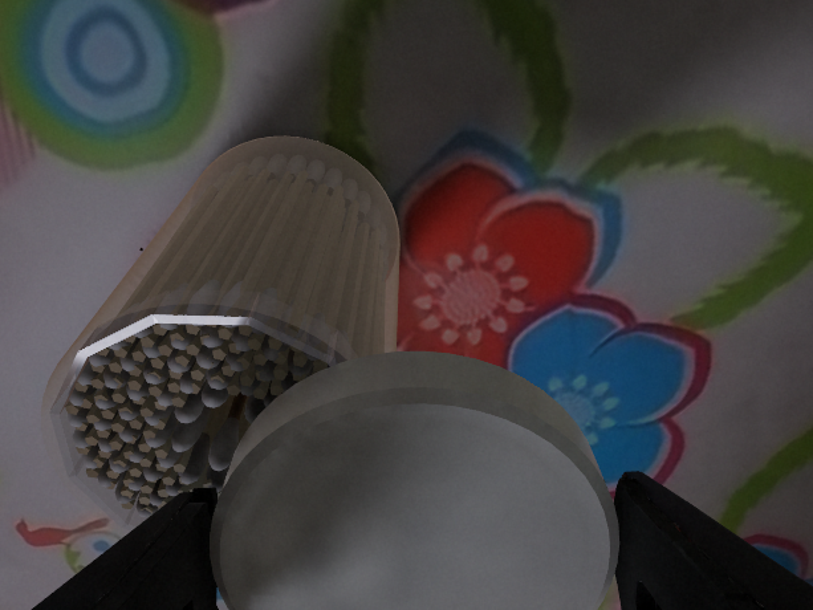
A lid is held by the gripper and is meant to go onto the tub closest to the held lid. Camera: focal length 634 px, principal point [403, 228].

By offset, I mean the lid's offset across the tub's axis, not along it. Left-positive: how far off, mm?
-30.4 mm
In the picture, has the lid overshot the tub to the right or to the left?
It has overshot to the right.
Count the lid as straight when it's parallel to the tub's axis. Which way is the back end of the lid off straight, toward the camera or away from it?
Toward the camera, by 5°.
